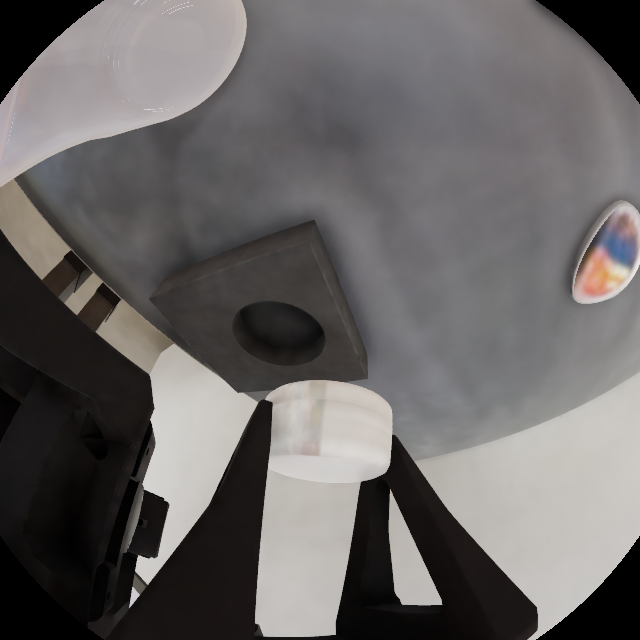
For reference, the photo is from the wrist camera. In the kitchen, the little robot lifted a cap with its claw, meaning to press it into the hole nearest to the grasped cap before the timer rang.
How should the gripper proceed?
Move the cap 23.4 mm to the left and 11.7 mm further from the camera. Then guide it straight in.
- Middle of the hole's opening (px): (277, 337)
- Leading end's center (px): (327, 412)
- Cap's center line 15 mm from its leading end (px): (323, 454)
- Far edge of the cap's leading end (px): (318, 433)
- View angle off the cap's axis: 64°
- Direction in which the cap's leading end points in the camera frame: [0.10, -0.70, 0.71]
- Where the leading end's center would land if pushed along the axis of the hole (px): (334, 328)
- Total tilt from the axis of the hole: 1°
